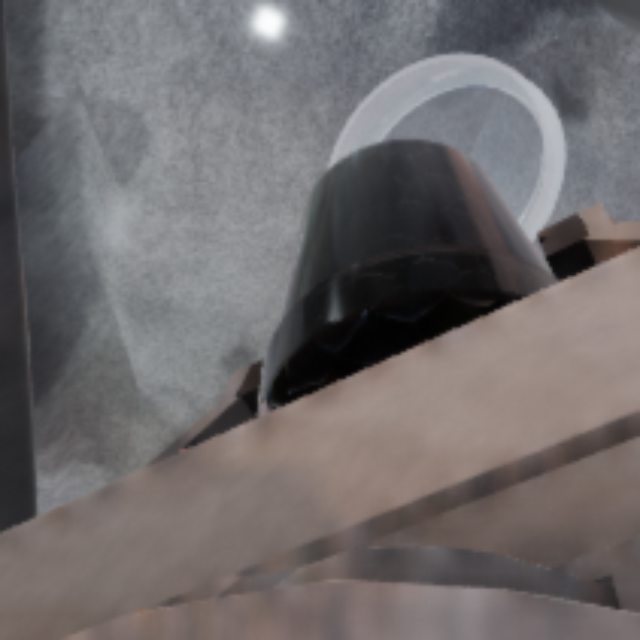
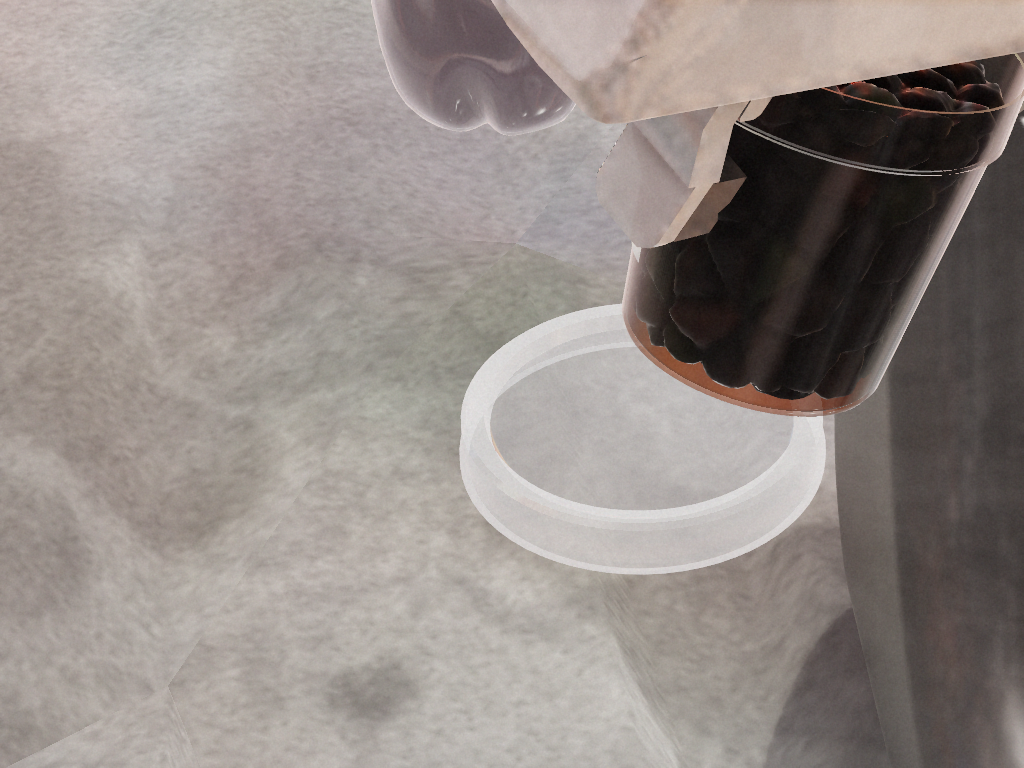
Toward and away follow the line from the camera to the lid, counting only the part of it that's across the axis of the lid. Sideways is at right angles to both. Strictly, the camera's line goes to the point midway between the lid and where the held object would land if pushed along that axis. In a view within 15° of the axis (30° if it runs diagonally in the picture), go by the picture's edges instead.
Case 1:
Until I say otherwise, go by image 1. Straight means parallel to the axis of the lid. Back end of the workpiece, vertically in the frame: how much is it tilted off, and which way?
16.6°, down
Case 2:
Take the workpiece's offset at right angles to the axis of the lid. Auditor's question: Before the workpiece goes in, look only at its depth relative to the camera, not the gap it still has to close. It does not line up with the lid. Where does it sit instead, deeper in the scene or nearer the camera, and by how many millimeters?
Nearer the camera, 13.2 mm
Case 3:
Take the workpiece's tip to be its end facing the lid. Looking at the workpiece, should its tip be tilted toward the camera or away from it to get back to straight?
toward
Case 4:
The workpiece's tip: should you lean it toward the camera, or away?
toward
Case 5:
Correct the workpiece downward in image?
No
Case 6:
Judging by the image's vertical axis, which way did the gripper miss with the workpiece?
Down
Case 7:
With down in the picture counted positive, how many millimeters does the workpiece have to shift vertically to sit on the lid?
-17.2 mm
